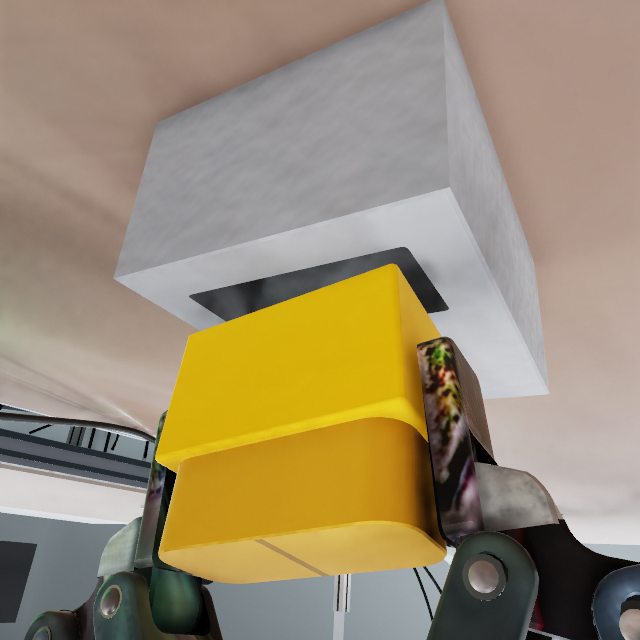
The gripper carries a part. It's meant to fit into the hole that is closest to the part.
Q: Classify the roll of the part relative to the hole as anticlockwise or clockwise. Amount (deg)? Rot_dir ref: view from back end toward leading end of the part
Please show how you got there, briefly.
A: Across its leading end, its midline runs from [222, 365] to [421, 302]
Matched to the hole, that would run from [220, 363] to [422, 304]
So it's rolled about 2° anticlockwise
So: anticlockwise, 2°
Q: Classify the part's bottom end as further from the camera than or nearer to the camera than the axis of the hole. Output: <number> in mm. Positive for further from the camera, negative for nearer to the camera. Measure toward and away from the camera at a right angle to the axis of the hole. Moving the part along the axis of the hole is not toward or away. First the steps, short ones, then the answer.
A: Leading end at [312, 336], hole at [316, 302]
Gap along the axis ≈ 10.0 mm
Pushed straight in, it lands at [315, 303]
Its miss has a component of 1.3 px further from the camera
Scale that way ≈ 1.65 px/mm
Offset = 1.3 / 1.65 = 0.8 mm
So: 0.8
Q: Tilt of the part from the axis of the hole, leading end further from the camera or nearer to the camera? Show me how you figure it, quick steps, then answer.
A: If it were straight, the part would be seen about 66° from end-on
It's seen about 52° from end-on
Its back end leans 66 - 52 = 14° nearer to the camera, so its leading end points further from the camera
So: further
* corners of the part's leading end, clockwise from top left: [186, 335], [395, 261], [443, 338], [253, 391]
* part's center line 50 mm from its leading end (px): [297, 524]
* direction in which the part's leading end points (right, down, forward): [0.05, -0.77, 0.64]
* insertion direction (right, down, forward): [0.07, -0.90, 0.43]
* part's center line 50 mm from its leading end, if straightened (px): [295, 535]
